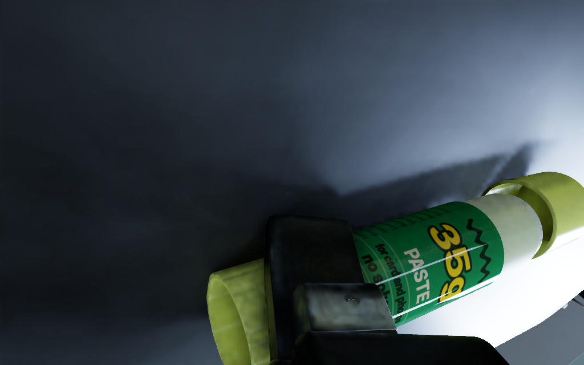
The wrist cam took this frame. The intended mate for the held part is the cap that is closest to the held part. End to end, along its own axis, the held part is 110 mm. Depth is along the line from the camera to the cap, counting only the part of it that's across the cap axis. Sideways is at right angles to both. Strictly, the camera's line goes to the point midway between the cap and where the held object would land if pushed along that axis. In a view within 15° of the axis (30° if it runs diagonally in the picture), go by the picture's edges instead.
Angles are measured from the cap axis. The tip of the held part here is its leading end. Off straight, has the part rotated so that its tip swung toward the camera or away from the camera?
Toward the camera
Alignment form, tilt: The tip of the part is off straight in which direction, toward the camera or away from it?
The tip is off straight by 6° toward the camera.
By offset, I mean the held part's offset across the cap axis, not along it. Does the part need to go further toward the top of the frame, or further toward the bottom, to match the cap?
Further toward the top
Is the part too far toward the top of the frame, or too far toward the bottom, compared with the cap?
Too far toward the bottom
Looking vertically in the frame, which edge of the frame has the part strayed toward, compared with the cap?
The bottom edge
